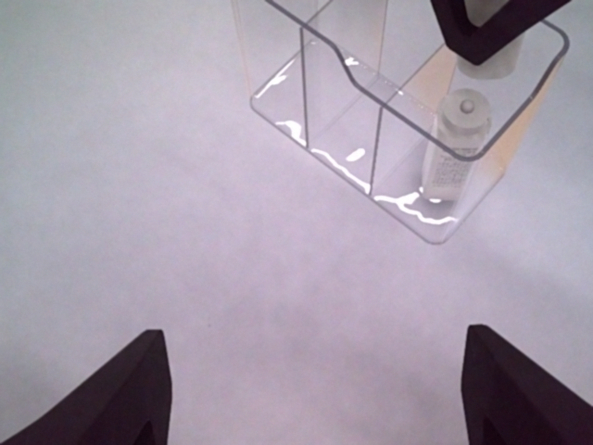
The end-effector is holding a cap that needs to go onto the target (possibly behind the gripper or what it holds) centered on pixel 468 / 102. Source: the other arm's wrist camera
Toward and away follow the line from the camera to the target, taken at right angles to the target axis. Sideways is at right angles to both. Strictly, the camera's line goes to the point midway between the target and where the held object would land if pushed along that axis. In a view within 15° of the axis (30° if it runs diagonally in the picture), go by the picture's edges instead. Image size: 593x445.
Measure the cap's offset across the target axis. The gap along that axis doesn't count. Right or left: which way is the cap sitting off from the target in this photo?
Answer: right
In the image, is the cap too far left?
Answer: No
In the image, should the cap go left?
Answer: Yes
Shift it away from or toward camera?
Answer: Toward
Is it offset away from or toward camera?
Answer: Away
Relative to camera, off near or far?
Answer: Far
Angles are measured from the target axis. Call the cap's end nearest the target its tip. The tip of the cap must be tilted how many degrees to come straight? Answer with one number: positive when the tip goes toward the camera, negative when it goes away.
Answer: -3°
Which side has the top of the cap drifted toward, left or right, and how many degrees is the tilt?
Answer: Left, 6°
